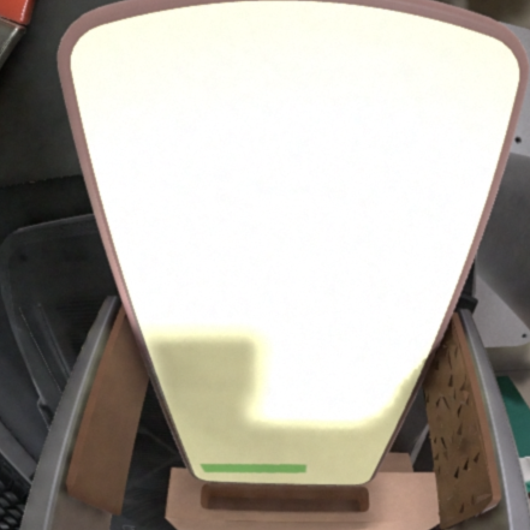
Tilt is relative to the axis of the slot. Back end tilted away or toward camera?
away
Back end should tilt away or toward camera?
toward
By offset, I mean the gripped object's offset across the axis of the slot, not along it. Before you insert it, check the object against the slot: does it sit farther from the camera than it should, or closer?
Farther
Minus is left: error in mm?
-2.7 mm
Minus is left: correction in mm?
2.7 mm
